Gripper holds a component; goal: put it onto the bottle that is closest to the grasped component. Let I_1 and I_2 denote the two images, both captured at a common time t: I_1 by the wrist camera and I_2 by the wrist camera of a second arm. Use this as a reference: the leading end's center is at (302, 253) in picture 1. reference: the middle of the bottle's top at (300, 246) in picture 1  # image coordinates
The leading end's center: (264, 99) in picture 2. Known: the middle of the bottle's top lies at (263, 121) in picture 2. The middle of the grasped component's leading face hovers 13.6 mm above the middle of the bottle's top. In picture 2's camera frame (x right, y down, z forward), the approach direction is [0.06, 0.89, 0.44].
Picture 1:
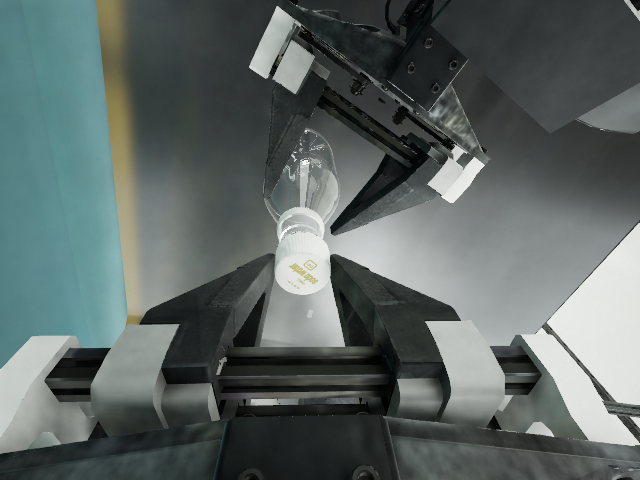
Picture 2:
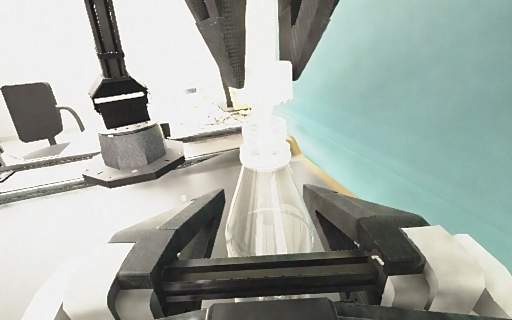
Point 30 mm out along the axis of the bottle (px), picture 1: (299, 278)
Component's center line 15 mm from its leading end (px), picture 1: (302, 270)
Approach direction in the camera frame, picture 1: [-0.04, -0.53, 0.85]
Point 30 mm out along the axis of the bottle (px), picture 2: (261, 67)
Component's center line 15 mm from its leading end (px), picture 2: (262, 70)
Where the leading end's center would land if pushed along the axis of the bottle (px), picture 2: (265, 124)
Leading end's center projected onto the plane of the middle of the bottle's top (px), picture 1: (302, 241)
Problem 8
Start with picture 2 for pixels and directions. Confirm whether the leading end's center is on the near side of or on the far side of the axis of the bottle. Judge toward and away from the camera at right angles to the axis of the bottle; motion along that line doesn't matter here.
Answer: Near side
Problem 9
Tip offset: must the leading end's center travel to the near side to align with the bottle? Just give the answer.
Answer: No
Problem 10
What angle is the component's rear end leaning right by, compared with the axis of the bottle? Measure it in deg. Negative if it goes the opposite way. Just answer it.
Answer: -1
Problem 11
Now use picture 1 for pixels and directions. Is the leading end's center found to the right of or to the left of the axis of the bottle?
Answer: Right
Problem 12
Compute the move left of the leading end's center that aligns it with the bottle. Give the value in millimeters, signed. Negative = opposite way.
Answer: 1.7
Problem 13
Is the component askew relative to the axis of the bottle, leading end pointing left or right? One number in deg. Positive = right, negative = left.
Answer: -1
